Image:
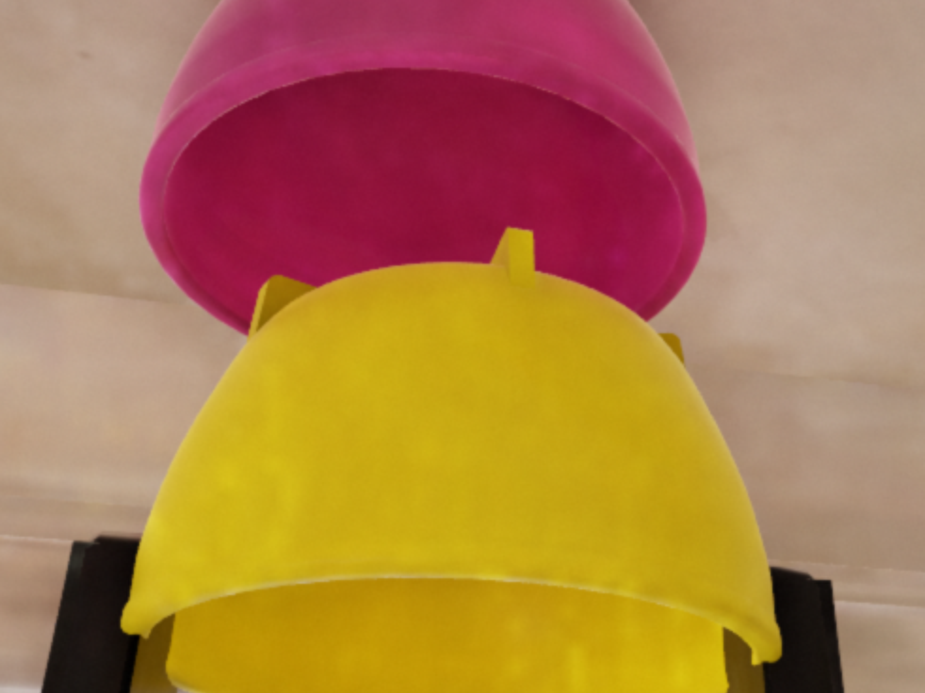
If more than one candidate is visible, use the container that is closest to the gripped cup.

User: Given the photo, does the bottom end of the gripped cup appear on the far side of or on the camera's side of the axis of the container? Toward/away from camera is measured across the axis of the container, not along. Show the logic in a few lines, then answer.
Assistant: Leading end at (464, 340), container at (425, 249)
Gap along the axis ≈ 8.9 mm
Pushed straight in, it lands at (466, 270)
Its miss has a component of 18.9 px away from the camera
Scale that way ≈ 5.25 px/mm
Offset = 18.9 / 5.25 = 3.6 mm
Answer: Far side
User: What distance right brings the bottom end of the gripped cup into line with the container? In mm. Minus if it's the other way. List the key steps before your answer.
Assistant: Leading end at (464, 340), container at (425, 249)
Gap along the axis ≈ 8.9 mm
Pushed straight in, it lands at (466, 270)
Its miss has a component of 41.6 px right
Scale that way ≈ 9.36 px/mm
Offset = 41.6 / 9.36 = 4.4 mm
Answer: -4.4
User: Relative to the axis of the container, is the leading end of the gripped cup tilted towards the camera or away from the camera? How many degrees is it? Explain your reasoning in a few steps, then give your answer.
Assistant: If it were straight, the gripped cup would be seen about 60° from end-on
It's seen about 61° from end-on
Its rear end leans 61 - 60 = 1° away from the camera, so its leading end points towards the camera
Answer: 1° towards
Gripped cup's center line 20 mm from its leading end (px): (457, 521)
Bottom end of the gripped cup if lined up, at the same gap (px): (421, 321)
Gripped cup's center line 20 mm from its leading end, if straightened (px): (459, 519)
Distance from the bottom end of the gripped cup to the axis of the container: 5.7 mm
